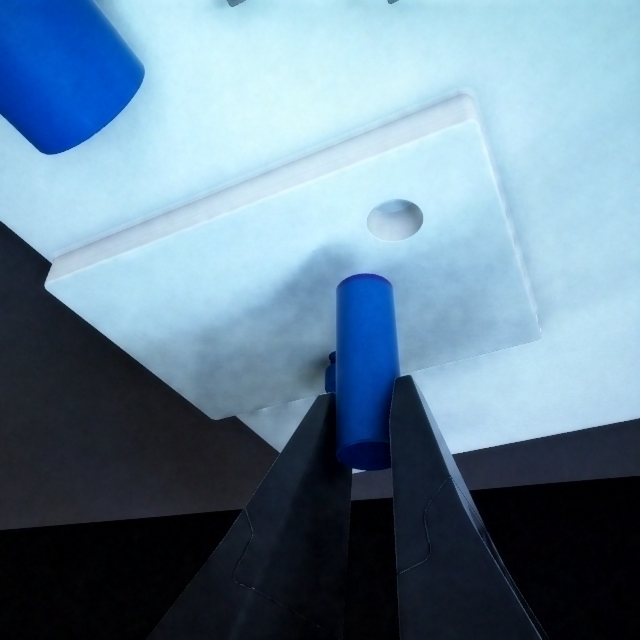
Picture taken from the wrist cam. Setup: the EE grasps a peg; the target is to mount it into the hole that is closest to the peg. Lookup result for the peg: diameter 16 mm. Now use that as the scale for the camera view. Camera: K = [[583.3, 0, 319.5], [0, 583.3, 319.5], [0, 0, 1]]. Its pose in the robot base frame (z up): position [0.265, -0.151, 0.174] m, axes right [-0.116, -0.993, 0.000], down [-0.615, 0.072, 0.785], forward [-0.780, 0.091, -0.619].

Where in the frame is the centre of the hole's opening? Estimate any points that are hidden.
(394, 221)
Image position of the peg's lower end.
(364, 291)
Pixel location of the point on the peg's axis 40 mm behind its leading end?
(370, 420)
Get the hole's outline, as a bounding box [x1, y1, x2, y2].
[367, 199, 422, 241]
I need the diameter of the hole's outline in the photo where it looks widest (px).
56 px
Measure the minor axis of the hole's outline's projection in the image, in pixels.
41 px
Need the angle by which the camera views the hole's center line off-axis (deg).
43°
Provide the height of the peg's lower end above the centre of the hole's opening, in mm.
25.8 mm
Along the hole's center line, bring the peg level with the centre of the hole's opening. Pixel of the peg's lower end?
(360, 227)
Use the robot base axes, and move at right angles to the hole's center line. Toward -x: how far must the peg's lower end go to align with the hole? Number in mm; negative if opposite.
-1.3
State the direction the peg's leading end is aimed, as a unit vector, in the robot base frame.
[0.00, -0.01, -1.00]
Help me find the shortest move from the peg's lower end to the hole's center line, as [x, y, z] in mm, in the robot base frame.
[1.3, -10.4, 0.0]
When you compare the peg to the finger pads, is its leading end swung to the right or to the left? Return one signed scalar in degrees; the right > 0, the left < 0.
-1
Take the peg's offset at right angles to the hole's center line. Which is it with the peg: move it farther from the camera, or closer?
Move it closer to the camera, 1.0 mm.
